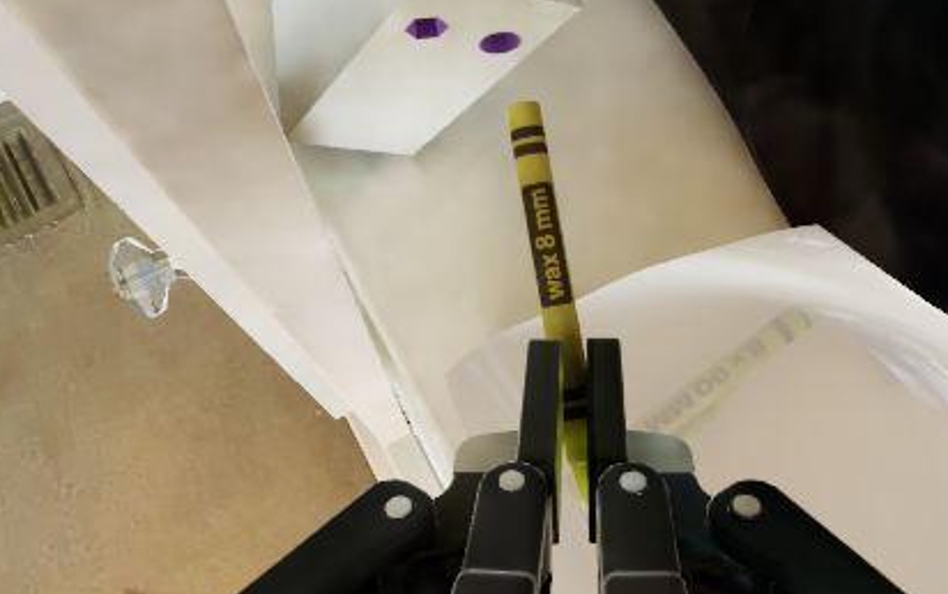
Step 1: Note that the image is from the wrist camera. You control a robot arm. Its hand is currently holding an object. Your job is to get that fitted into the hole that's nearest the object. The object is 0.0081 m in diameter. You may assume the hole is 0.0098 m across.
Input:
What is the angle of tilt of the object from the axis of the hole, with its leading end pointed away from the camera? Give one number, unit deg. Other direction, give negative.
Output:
-8
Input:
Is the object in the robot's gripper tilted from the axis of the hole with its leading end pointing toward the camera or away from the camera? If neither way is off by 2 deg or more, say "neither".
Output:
toward
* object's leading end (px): (522, 105)
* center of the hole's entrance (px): (500, 43)
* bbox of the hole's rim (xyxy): [480, 32, 520, 53]
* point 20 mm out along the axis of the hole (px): (512, 118)
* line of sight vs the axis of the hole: 61 deg
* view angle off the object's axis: 73 deg
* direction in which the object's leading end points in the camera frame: [-0.17, -0.97, 0.17]
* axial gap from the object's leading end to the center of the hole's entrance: 0.0169 m
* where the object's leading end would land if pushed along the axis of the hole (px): (512, 42)
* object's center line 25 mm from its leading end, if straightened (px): (538, 205)
